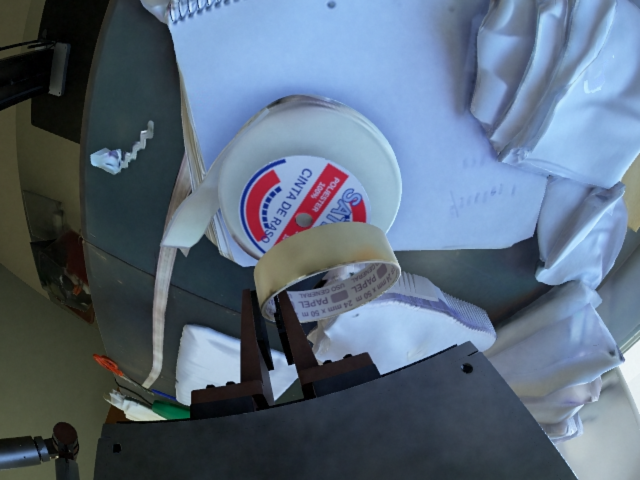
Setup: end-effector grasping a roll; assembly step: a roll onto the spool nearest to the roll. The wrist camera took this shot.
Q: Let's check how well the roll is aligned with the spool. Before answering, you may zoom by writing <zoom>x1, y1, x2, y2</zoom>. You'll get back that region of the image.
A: <zoom>150, 120, 440, 410</zoom>
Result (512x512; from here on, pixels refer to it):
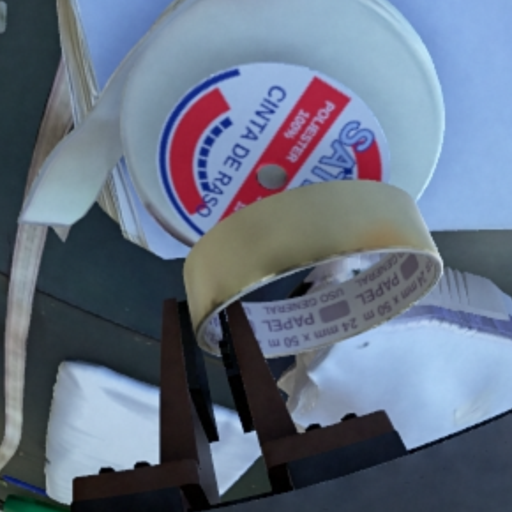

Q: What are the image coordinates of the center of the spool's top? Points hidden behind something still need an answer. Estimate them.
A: (272, 177)

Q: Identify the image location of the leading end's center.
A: (304, 253)

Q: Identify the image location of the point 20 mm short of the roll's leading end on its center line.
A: (321, 308)

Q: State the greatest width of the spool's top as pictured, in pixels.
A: 237 px

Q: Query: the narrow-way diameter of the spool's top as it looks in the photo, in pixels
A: 202 px

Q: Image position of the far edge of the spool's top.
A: (269, 266)

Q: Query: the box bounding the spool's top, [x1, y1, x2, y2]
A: [156, 62, 391, 266]

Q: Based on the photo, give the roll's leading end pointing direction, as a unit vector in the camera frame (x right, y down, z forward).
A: [-0.27, -0.82, 0.51]

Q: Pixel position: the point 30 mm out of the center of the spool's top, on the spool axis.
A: (265, 233)

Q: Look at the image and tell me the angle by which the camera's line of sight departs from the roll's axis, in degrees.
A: 64°

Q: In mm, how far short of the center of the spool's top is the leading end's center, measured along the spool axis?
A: 18.0 mm

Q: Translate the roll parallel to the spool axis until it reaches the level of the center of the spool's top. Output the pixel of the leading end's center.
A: (304, 220)

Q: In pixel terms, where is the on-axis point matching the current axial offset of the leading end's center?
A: (268, 208)

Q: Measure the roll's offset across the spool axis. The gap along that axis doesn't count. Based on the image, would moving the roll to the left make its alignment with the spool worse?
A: No

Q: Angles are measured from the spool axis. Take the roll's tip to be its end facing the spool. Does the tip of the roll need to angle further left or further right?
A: Further right

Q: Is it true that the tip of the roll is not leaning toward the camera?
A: No

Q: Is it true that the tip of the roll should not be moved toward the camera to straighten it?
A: Yes

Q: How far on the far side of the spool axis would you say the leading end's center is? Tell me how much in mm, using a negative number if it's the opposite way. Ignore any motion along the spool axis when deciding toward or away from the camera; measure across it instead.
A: 17.4

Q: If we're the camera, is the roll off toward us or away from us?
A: away from us

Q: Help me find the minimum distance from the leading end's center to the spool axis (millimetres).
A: 21.2 mm

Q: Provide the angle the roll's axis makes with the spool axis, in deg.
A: 27°
